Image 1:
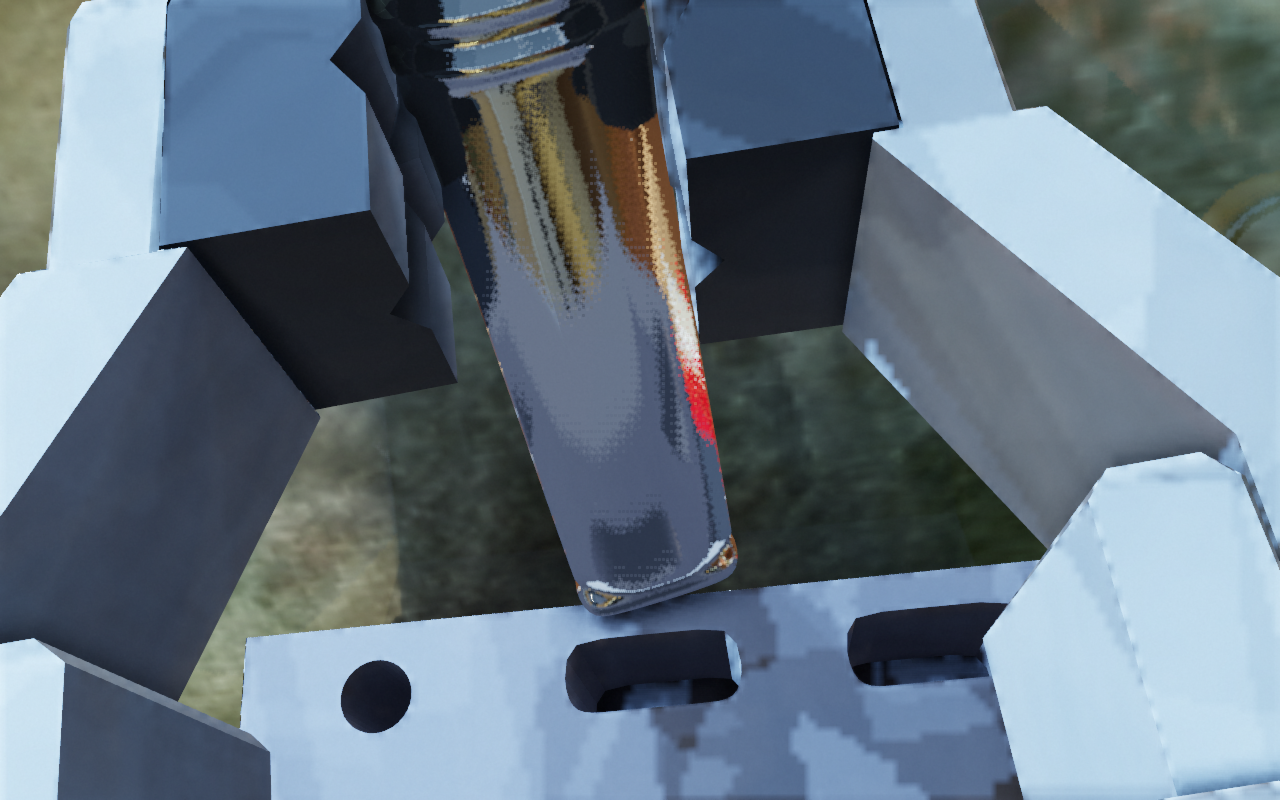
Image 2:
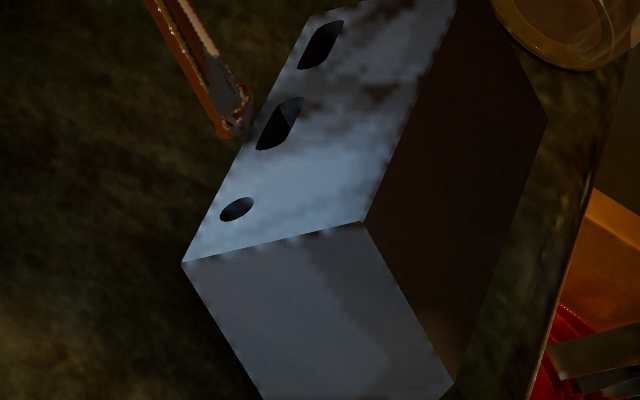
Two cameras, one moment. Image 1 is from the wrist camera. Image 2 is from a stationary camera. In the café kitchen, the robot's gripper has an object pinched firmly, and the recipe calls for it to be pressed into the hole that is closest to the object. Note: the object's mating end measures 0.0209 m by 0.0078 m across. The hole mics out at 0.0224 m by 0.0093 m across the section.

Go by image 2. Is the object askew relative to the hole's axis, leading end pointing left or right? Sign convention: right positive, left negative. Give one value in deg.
0
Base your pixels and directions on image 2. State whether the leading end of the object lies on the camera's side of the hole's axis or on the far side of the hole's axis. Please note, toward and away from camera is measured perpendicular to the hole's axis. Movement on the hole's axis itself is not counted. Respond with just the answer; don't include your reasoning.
far side
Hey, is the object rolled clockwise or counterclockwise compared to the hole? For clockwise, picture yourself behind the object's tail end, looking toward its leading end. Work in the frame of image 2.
counterclockwise
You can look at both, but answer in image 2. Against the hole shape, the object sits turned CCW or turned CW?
CCW
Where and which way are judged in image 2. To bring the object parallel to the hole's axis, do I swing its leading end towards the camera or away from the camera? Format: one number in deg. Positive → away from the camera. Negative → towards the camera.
1
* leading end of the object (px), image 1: (659,575)
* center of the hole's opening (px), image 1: (652,670)
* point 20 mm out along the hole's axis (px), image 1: (635,630)
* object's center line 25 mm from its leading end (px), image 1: (641,508)
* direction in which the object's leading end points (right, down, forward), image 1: [0.09, 0.43, 0.90]
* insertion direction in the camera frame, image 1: [0.10, 0.42, 0.90]
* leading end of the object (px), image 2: (240,123)
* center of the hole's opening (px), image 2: (280,123)
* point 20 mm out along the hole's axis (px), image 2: (243,59)
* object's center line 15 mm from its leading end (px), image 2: (213,75)
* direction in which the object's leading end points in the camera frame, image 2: [0.44, 0.78, 0.44]
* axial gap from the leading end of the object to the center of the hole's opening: 1.8 mm
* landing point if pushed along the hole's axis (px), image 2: (243,129)
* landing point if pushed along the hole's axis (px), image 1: (660,579)
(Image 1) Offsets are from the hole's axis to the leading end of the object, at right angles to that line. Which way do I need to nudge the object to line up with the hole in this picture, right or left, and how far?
Left, 4.9 mm
